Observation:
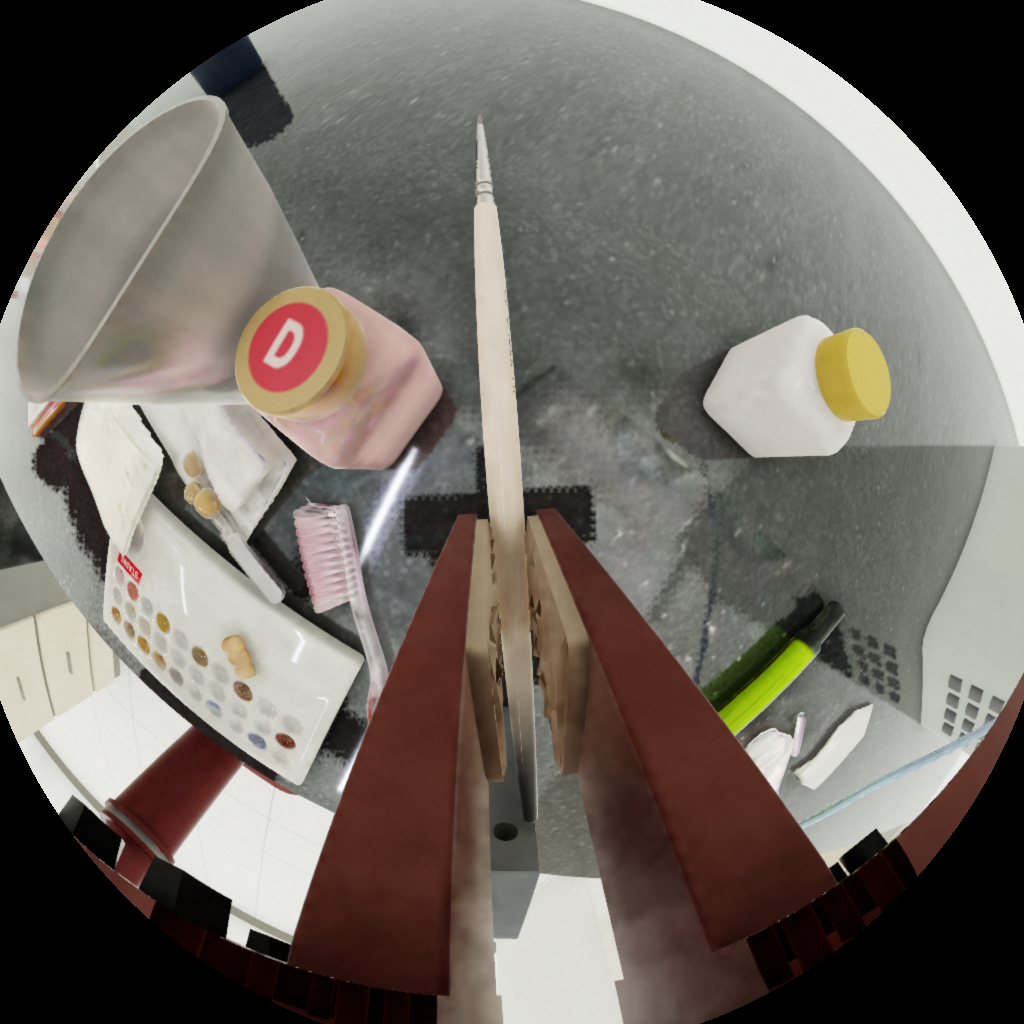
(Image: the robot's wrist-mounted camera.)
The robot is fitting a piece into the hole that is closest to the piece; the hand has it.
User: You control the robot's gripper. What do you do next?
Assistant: Tilt the piece's tail end 9 deg to the right, pivoting on its leading end. Shift the piece 6.2 mm to the left and 3.9 mm toward the viewer. Then slide it straight in.

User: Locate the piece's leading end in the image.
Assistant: (530, 819)

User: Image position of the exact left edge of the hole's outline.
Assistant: (492, 829)

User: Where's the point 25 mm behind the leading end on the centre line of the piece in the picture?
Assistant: (525, 760)

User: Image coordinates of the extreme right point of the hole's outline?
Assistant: (518, 833)

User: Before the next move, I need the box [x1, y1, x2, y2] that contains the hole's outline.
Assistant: [492, 822, 518, 841]

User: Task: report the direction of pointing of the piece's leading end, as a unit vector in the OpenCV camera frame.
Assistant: [0.07, 0.99, 0.10]

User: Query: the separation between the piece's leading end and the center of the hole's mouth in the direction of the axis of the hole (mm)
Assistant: 2.3

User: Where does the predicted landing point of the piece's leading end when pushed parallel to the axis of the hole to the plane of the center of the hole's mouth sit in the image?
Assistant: (529, 824)

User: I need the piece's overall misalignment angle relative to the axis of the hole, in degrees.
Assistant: 9
